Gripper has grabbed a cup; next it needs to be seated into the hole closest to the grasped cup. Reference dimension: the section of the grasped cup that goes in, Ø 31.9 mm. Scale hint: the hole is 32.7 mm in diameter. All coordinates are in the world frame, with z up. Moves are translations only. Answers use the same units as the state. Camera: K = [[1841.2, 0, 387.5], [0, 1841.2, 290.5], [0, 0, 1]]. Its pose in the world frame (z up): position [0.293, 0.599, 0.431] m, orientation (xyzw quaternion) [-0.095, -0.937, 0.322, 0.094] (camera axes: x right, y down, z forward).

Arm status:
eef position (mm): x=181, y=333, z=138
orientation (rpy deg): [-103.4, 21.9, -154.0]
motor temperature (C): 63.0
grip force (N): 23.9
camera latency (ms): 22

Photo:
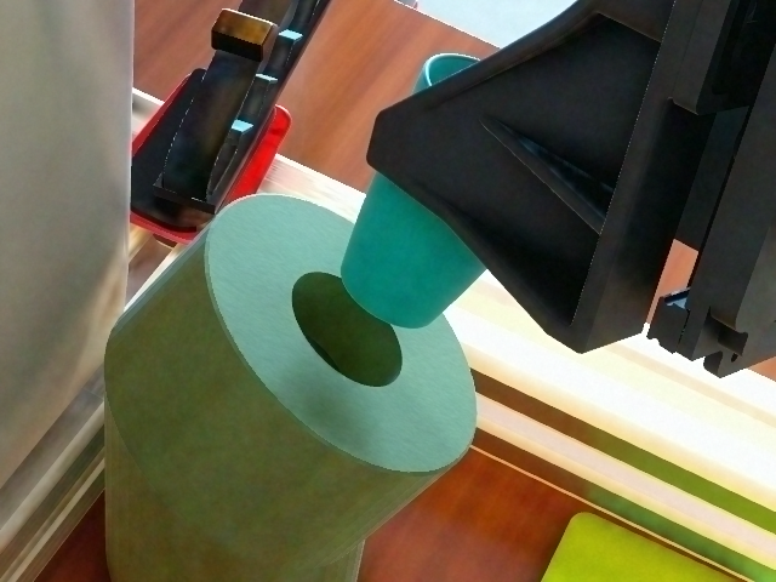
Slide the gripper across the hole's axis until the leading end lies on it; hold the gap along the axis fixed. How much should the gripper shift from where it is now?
x=0, y=0, z=0
